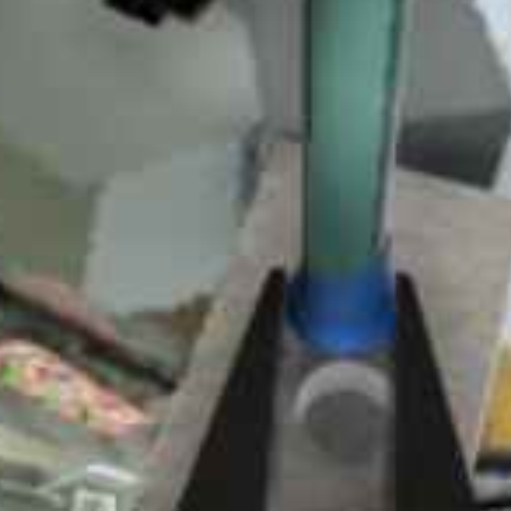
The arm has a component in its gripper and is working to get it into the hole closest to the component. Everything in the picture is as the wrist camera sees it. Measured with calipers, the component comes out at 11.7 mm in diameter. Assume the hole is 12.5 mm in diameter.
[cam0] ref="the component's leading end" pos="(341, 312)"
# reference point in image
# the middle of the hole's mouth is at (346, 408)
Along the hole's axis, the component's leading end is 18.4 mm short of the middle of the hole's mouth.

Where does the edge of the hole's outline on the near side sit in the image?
(341, 457)

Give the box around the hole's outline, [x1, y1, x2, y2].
[295, 360, 397, 457]

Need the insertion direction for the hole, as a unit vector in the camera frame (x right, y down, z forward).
[-0.03, 0.47, 0.88]

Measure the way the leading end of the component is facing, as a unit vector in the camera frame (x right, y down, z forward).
[-0.03, 0.67, 0.74]

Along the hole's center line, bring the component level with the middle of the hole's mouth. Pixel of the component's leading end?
(336, 373)

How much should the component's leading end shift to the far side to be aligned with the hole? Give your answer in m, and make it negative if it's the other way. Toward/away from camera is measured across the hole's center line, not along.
-0.0044

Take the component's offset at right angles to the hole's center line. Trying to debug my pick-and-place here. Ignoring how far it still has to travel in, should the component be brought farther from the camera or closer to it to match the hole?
Closer

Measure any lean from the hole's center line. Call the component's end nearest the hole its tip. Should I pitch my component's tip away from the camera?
Yes.

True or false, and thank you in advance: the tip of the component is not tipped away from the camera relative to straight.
True

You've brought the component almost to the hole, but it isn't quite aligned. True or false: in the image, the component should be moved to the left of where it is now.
False

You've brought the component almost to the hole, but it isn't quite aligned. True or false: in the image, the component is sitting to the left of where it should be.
True
